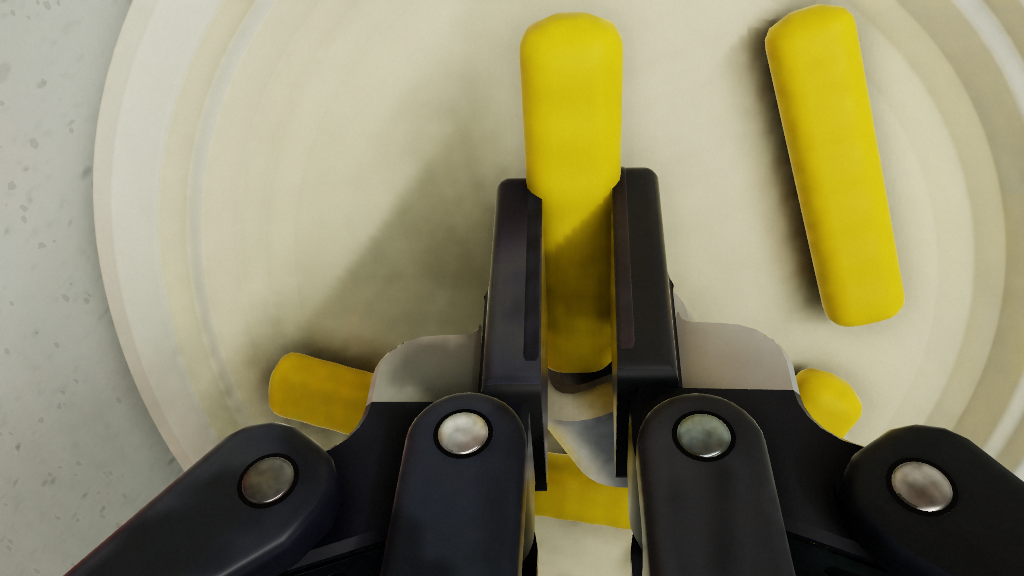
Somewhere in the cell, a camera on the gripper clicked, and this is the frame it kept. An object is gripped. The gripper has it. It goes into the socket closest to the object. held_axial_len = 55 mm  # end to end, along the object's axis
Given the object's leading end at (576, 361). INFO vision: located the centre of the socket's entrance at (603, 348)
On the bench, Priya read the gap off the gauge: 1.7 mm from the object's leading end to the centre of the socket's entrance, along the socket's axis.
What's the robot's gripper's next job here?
Swing the object's back end 25° left and 11° to the far side, pivoting on its leading end. Shift the object 4.7 mm right and 1.2 mm to the far side. Then push it straight in.
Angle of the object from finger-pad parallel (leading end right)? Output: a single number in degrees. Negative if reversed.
0
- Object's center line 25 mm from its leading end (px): (574, 229)
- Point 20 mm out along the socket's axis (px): (541, 258)
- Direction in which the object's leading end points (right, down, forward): [0.06, 0.80, 0.60]
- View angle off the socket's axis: 54°
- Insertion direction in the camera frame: [0.51, 0.71, 0.49]
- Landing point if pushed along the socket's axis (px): (581, 369)
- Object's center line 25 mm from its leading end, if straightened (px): (494, 246)
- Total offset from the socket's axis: 4.9 mm
